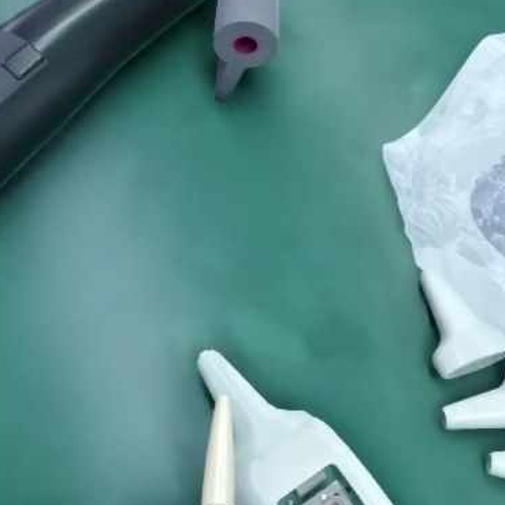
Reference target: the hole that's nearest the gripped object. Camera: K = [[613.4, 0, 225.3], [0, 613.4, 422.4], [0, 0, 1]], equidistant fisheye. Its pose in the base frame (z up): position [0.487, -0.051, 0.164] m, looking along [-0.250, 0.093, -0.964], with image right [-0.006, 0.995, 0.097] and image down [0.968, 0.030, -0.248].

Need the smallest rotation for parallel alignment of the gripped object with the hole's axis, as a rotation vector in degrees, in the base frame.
[0, 5, 0]
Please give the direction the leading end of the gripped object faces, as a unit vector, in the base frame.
[-1.00, 0.05, -0.08]
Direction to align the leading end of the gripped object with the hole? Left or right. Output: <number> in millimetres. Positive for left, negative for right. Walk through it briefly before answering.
Leading end at (223, 397), hole at (245, 45)
Gap along the axis ≈ 118.4 mm
Pushed straight in, it lands at (244, 37)
Its miss has a component of 1.4 px left
Scale that way ≈ 3.19 px/mm
Offset = 1.4 / 3.19 = 0.4 mm
Final answer: -0.4
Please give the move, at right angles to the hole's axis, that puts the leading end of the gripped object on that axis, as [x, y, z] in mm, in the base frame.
[0.0, 0.7, -3.5]
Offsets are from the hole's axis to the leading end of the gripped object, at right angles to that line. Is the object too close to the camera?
Yes.
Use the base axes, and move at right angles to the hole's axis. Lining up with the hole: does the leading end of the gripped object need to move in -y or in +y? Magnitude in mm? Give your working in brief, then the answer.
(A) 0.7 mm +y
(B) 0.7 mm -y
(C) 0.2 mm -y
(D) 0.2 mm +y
Move right ≈ 0.4 mm, along [0.05, 1.00, 0.08]
Move away from the camera ≈ 3.6 mm, along [0.00, 0.08, -1.00]
y: 0.4 × 1.0 + 3.6 × 0.08 = 0.7 mm
Final answer: A
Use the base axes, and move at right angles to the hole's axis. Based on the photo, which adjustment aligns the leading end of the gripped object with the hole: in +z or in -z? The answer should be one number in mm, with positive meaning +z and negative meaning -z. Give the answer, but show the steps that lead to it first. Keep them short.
Move right ≈ 0.4 mm, along [0.05, 1.00, 0.08]
Move away from the camera ≈ 3.6 mm, along [0.00, 0.08, -1.00]
z: 0.4 × 0.08 + 3.6 × -1.0 = -3.6 mm
Final answer: -3.6
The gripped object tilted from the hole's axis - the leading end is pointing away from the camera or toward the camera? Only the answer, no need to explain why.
Away
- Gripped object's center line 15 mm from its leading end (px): (219, 463)
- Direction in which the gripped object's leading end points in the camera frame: [0.05, -0.94, 0.33]
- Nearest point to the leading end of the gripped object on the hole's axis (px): (224, 401)
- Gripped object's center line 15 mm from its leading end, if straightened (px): (219, 464)
